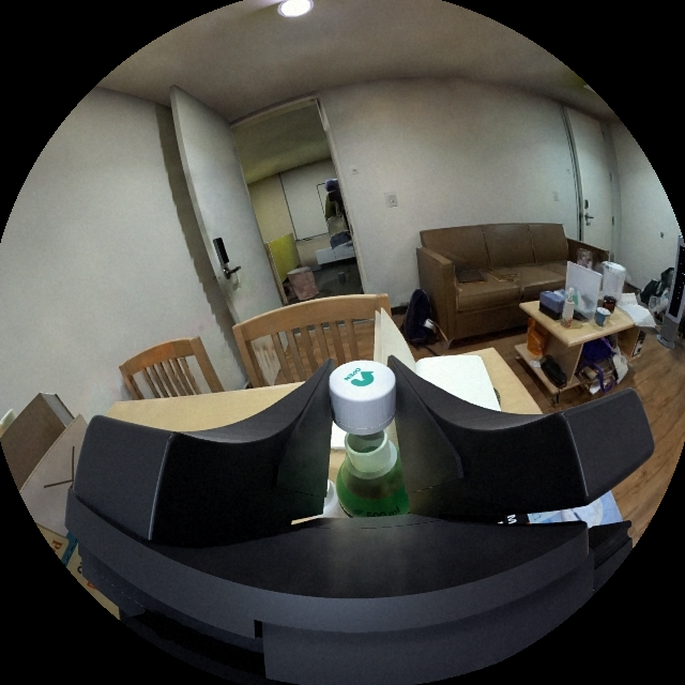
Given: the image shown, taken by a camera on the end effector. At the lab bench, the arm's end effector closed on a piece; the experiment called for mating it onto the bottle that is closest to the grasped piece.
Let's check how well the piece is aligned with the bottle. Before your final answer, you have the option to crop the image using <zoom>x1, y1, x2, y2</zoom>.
<zoom>300, 340, 450, 490</zoom>
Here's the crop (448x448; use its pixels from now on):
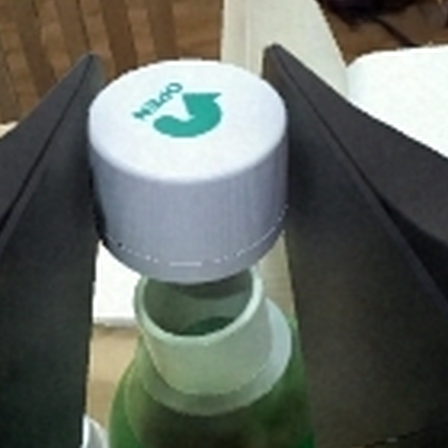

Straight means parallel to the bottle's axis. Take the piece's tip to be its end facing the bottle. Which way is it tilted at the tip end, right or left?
left

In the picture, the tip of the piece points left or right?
left

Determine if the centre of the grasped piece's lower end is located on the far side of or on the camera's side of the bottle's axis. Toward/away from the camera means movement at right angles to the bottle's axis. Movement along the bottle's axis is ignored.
camera's side

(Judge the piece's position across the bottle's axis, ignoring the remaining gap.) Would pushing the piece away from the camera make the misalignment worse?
No

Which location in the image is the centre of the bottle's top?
(197, 290)

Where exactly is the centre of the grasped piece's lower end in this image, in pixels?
(189, 211)

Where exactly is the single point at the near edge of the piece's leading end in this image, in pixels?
(209, 282)

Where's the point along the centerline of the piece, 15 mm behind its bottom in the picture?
(187, 141)

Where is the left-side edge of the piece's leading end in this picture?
(95, 225)

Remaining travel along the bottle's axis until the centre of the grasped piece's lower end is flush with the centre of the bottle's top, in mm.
25.4 mm

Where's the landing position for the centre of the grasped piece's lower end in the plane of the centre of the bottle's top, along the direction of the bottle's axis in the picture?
(213, 302)

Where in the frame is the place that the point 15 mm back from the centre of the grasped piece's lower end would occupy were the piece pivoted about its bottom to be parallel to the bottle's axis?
(172, 144)

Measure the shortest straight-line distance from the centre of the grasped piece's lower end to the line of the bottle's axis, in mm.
4.5

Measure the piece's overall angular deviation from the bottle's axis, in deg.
9
